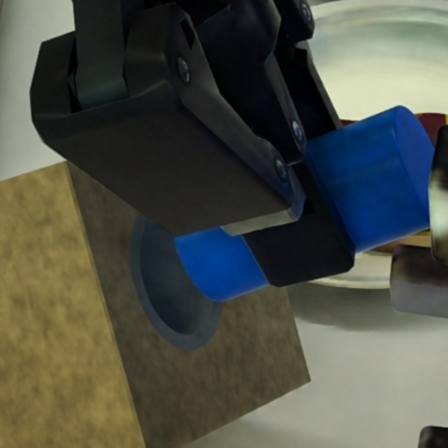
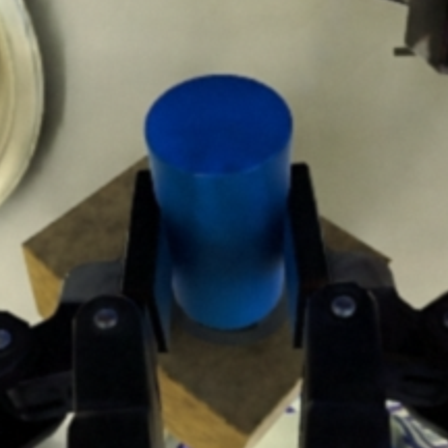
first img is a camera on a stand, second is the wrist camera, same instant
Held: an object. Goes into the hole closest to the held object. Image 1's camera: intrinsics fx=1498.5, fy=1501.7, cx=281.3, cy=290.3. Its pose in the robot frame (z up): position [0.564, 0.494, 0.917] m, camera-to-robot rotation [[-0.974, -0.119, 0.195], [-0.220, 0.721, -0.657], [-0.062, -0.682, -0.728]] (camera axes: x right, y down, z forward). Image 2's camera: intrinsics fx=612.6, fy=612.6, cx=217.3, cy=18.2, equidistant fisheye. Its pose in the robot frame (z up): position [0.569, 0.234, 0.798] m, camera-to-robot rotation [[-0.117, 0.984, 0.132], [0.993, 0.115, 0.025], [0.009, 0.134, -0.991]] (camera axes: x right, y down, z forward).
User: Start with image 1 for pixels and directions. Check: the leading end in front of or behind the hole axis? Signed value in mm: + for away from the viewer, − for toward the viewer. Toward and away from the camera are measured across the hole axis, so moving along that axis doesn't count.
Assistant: -2.7
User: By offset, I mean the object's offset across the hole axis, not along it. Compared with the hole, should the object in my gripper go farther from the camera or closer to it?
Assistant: It should go farther from the camera.
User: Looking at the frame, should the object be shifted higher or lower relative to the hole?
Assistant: Lower
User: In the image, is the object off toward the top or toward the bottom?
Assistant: Top
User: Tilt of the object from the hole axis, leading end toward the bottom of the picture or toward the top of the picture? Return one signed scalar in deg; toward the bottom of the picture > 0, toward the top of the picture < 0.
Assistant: 5
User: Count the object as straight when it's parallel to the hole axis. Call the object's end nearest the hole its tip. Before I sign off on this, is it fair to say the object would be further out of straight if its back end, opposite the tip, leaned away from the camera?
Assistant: Yes
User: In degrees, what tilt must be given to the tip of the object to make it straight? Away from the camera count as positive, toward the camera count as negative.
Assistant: +7°
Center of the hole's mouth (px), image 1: (178,273)
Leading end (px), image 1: (201,246)
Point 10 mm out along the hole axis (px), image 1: (211,265)
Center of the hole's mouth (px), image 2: (227,284)
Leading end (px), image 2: (228,282)
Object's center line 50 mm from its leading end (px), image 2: (219,154)
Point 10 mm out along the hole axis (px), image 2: (232,266)
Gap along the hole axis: 10.4 mm
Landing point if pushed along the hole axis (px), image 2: (223,301)
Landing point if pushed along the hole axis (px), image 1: (167,255)
